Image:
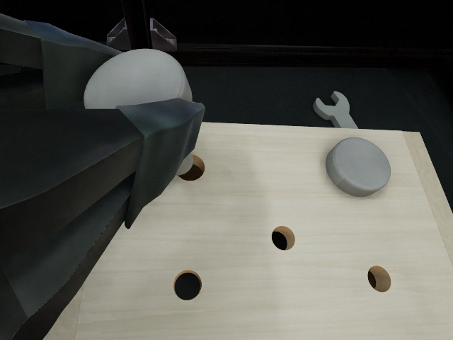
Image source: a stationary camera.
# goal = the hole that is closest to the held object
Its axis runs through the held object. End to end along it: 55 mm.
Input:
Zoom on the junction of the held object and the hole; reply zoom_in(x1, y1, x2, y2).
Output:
zoom_in(130, 110, 230, 210)
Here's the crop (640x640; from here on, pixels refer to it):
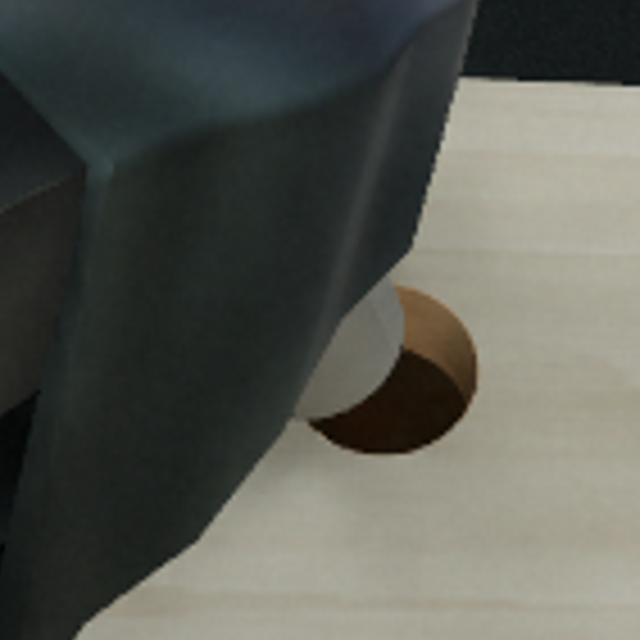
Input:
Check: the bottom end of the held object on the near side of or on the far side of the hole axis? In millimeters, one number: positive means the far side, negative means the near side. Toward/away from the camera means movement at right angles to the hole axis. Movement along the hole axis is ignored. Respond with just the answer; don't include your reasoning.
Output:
-2.5
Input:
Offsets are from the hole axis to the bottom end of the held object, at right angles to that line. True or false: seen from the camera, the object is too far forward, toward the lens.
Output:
True
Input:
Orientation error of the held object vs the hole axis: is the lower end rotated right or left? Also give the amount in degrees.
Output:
14° right
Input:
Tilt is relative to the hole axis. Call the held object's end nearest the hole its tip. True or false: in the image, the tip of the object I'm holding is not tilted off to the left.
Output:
True
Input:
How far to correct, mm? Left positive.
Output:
-5.4 mm
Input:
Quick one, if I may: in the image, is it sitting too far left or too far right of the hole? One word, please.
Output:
left
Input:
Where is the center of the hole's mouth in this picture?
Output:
(382, 367)
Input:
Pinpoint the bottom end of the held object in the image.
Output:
(314, 337)
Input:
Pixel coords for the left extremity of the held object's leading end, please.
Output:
(223, 348)
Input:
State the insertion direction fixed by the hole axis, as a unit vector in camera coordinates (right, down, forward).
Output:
[-0.13, 0.43, 0.89]
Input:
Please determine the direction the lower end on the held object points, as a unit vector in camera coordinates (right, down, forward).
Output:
[0.11, 0.42, 0.90]
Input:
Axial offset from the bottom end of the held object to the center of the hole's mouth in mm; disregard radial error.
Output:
10.6 mm
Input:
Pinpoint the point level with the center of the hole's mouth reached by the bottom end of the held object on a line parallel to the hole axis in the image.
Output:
(317, 395)
